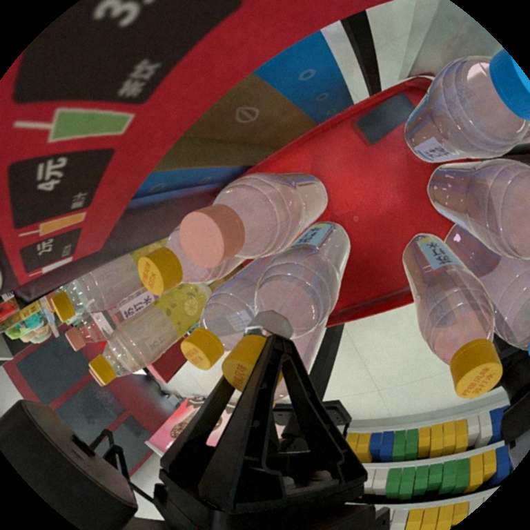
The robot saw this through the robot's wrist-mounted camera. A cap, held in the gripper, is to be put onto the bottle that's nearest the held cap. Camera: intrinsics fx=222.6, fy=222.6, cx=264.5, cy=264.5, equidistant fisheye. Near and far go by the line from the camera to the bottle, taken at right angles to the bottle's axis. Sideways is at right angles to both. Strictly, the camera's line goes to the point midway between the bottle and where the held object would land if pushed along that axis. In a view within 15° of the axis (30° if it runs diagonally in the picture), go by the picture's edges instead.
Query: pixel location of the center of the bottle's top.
(262, 343)
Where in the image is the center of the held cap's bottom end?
(262, 357)
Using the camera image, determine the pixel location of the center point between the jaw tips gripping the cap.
(260, 351)
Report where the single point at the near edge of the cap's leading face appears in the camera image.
(273, 341)
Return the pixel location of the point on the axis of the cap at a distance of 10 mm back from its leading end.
(254, 369)
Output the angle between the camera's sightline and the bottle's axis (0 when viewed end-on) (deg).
51
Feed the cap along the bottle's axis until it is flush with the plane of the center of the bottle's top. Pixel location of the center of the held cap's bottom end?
(266, 350)
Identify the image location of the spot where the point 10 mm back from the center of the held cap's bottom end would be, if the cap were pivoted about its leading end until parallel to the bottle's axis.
(254, 369)
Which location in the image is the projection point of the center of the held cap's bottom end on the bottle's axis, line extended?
(258, 349)
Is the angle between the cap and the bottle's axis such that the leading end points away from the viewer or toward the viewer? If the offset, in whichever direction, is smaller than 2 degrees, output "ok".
ok
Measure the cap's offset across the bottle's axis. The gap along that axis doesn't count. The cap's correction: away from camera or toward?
Toward the camera.
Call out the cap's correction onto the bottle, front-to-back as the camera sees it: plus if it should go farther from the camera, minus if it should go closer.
-3.4 mm
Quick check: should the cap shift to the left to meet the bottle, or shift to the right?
It should shift to the left.
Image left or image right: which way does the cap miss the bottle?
Image right
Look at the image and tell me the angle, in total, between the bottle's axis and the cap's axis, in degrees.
1
